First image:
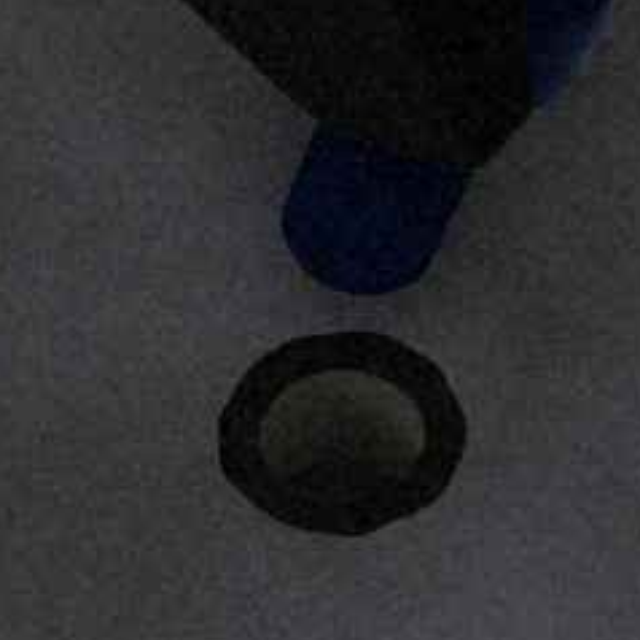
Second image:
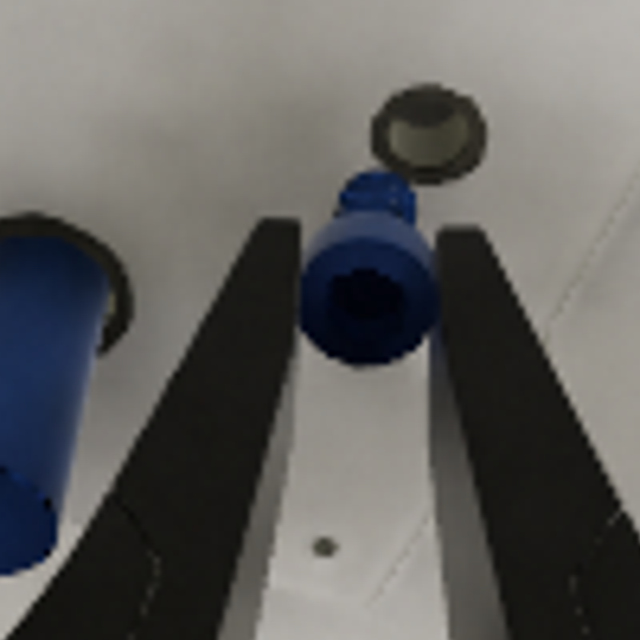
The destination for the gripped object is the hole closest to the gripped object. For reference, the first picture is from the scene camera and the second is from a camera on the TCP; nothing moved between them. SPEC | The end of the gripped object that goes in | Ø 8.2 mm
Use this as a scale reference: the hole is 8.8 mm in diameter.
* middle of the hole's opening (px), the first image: (342, 430)
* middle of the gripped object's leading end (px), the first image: (358, 230)
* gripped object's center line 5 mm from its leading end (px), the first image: (380, 180)
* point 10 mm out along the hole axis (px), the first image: (343, 322)
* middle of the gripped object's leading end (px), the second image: (377, 204)
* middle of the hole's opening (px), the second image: (428, 136)
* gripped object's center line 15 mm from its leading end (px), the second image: (371, 254)
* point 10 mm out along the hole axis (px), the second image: (433, 184)
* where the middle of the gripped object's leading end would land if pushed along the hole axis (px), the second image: (375, 161)
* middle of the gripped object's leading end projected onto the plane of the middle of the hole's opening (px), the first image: (357, 328)
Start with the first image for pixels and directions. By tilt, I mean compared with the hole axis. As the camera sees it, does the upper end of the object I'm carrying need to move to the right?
No
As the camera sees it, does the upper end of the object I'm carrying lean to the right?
Yes
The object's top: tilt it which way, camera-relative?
Away from the camera.
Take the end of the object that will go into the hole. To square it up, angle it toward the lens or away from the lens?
Toward the lens
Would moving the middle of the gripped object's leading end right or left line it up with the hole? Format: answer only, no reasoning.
left
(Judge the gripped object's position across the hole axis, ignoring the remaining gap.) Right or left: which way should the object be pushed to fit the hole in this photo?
It should be pushed to the left.
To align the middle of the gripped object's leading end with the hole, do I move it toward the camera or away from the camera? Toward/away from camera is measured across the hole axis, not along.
toward
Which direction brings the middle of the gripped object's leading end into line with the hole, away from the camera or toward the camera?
toward
